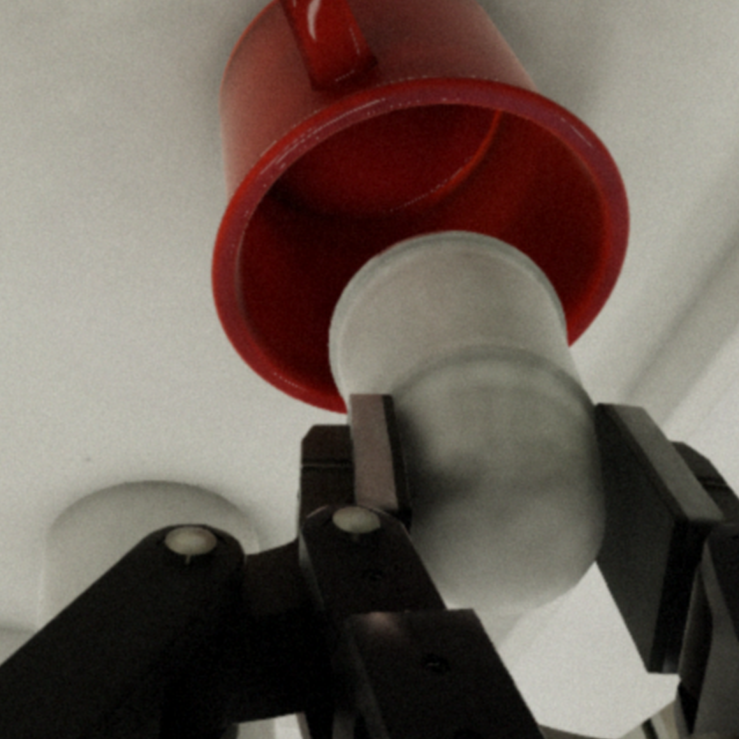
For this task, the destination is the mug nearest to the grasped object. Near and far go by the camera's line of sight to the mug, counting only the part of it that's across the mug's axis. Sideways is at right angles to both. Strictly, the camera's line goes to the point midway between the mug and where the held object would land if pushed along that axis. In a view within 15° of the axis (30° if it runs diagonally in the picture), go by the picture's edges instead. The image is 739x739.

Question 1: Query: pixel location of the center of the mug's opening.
(423, 272)
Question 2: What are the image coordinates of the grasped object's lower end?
(445, 342)
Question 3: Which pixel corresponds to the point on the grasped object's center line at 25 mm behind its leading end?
(464, 396)
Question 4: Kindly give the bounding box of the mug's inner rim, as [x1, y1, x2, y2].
[235, 106, 610, 407]
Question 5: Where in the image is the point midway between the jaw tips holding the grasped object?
(481, 457)
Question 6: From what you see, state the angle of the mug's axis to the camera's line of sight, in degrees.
39.1°
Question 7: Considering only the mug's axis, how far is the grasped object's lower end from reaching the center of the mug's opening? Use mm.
28.7 mm
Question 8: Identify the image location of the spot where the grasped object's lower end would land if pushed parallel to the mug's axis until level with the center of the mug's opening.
(417, 256)
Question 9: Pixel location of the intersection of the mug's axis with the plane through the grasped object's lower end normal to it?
(452, 359)
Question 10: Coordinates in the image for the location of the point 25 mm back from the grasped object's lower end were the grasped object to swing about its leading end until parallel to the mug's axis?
(476, 433)
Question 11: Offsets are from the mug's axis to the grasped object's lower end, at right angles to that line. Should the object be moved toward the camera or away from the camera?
away from the camera
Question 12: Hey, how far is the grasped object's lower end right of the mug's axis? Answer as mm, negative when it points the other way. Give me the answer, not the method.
-0.2
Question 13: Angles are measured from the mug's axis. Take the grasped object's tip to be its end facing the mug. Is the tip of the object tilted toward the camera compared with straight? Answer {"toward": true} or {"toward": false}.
{"toward": false}
